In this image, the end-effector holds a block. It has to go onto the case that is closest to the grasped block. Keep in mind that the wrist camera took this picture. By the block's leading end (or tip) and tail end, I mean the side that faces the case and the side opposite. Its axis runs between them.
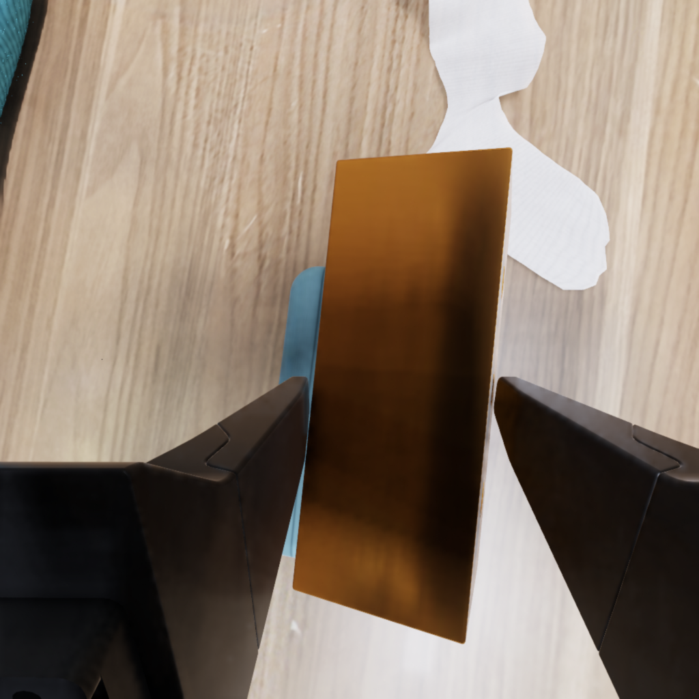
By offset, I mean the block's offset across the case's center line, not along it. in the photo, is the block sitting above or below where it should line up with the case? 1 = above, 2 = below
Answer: 1

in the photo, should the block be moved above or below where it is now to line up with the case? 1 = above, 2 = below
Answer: 2

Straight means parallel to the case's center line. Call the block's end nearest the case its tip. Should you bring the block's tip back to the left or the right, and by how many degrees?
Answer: The left, 15°

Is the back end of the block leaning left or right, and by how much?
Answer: Left, 15°

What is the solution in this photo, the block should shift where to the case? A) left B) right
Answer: A

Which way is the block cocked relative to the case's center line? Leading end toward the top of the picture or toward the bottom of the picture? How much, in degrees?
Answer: up, 2°

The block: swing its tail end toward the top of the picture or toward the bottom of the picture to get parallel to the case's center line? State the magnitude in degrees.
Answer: up, 2°
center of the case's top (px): (371, 415)
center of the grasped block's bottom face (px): (426, 379)
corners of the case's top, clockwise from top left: (299, 268), (479, 286), (449, 577), (262, 546)
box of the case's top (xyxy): [262, 268, 479, 577]
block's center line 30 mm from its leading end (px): (404, 381)
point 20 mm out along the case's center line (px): (368, 419)
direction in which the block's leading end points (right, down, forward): [0.35, 0.05, 0.94]
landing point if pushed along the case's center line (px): (419, 381)
